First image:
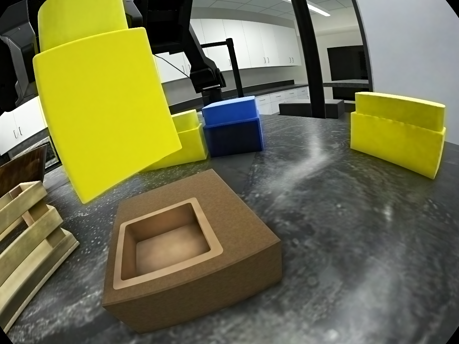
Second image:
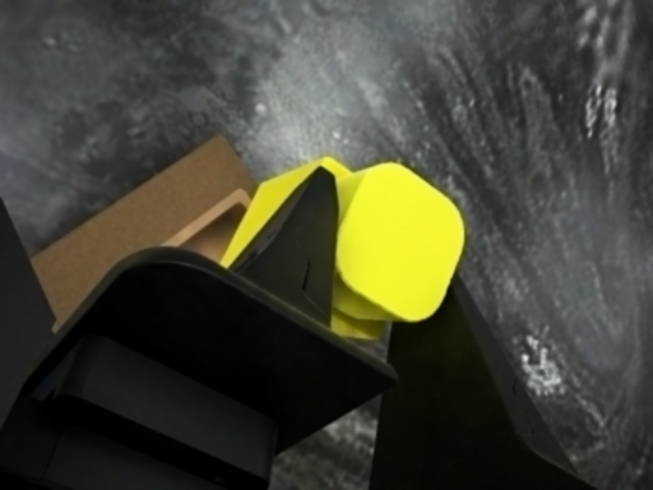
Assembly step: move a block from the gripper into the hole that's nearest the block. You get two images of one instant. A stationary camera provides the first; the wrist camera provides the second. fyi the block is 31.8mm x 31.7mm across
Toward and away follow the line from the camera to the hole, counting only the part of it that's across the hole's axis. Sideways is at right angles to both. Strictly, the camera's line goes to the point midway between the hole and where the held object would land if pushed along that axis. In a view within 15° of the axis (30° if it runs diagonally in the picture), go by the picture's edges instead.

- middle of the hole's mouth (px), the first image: (159, 236)
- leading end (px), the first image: (122, 167)
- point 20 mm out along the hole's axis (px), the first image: (139, 197)
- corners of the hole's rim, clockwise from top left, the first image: (125, 225), (190, 201), (212, 249), (120, 281)
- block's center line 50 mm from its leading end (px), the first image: (80, 29)
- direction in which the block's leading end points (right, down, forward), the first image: [0.26, 0.88, 0.40]
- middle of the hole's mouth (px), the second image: (232, 275)
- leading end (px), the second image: (284, 257)
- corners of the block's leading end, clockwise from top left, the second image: (262, 180), (348, 236), (305, 333), (210, 281)
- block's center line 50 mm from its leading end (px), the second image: (383, 244)
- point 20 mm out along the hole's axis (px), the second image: (255, 269)
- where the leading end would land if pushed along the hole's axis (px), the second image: (241, 269)
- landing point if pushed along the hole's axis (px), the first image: (159, 242)
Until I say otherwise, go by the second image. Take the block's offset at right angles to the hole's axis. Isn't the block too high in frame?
Yes
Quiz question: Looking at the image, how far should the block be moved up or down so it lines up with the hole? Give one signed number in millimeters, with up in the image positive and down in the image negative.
-1.1 mm
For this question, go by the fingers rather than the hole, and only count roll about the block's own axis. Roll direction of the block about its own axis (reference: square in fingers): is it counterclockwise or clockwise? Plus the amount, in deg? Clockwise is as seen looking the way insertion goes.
counterclockwise, 1°
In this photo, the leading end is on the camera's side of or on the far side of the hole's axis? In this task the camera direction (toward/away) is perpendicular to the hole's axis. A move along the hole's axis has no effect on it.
far side
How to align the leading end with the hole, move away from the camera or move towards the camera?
towards
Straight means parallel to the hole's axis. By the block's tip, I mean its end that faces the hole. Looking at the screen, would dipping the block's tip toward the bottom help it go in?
Yes
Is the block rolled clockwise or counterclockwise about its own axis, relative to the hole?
counterclockwise
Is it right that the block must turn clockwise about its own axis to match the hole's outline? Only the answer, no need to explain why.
yes
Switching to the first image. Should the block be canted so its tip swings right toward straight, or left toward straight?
Left
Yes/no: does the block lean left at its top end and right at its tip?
yes
